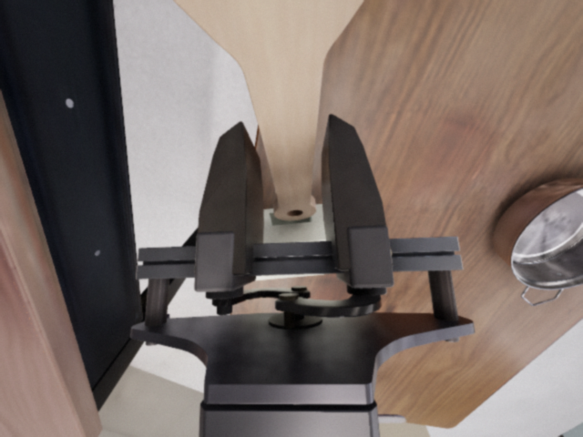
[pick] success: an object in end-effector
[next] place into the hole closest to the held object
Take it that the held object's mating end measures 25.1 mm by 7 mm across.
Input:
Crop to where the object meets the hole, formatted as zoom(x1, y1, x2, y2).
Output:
zoom(160, 20, 400, 260)
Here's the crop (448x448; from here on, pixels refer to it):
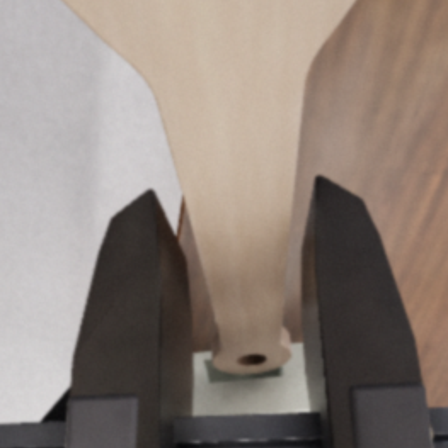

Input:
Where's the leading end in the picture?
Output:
[252, 364]

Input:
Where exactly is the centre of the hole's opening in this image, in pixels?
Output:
[242, 367]

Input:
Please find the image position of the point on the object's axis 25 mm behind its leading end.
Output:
[249, 333]

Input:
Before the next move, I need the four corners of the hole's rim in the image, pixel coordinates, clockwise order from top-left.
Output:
[203, 360], [280, 352], [284, 376], [203, 383]

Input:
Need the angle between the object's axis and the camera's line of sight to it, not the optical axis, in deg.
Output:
21

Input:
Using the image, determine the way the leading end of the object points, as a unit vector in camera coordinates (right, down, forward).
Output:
[0.05, 0.34, 0.94]

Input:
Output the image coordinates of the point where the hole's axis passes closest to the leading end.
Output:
[242, 360]

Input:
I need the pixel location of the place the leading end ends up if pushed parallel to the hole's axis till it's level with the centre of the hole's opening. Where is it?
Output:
[253, 372]

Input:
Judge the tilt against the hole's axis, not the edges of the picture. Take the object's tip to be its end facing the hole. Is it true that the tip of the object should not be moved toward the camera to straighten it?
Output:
No

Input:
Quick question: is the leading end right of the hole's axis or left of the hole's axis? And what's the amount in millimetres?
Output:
3.4 mm right

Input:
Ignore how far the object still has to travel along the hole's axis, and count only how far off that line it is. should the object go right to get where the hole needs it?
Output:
no

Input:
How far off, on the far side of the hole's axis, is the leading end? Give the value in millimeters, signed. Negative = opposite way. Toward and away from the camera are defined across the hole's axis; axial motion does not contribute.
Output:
-2.2

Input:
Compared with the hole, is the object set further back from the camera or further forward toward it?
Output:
Further forward
